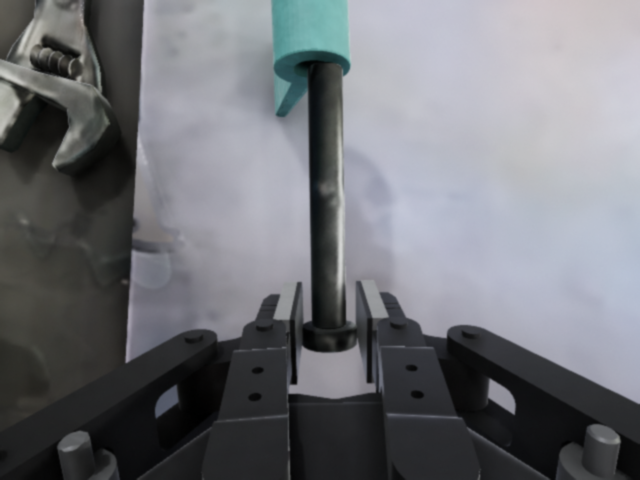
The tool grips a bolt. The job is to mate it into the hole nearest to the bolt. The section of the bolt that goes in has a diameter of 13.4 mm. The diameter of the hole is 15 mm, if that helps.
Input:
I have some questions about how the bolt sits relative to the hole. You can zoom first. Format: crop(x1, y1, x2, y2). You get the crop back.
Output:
crop(230, 10, 440, 220)
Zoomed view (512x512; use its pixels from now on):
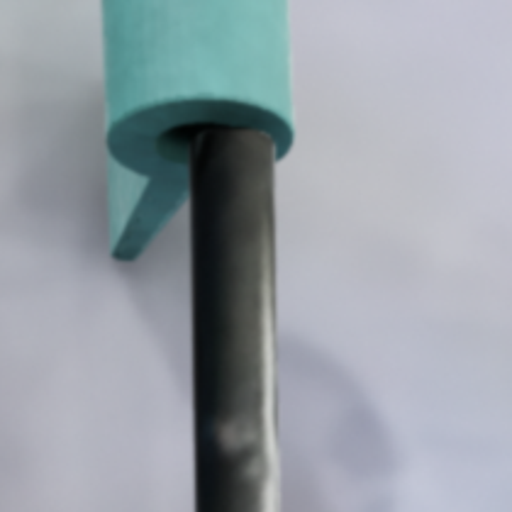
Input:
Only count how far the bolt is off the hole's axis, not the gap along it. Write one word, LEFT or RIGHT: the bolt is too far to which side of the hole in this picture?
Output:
RIGHT
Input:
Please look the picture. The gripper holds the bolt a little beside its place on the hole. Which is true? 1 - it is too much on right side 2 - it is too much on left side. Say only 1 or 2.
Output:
1
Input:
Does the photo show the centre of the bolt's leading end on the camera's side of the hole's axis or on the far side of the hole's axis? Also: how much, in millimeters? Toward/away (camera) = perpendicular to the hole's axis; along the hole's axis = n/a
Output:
3.9 mm to the camera's side
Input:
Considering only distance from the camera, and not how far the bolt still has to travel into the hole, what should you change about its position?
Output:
Move it farther from the camera
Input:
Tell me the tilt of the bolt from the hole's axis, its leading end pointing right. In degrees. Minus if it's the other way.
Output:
1.3
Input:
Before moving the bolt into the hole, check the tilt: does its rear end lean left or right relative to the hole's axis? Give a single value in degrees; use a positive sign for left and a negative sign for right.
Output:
1.3
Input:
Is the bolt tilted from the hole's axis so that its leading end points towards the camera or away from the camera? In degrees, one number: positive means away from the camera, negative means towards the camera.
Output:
-4.4
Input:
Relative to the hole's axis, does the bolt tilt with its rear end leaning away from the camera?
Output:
yes
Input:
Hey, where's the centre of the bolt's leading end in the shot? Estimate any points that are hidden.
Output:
x=231, y=141
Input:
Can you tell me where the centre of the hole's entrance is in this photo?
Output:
x=200, y=144
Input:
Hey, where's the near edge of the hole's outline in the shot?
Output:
x=199, y=122
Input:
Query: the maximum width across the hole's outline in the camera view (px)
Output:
94
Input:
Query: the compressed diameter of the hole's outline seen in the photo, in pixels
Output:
43
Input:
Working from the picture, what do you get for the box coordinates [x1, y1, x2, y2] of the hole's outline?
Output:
[153, 122, 248, 165]
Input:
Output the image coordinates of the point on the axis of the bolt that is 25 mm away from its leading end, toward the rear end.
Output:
x=234, y=304
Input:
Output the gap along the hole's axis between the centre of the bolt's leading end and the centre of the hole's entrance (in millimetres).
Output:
1.6
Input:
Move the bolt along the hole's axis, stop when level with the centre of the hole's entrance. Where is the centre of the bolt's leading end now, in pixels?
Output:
x=230, y=131
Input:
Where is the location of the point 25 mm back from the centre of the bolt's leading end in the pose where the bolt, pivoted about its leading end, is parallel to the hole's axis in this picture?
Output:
x=237, y=301
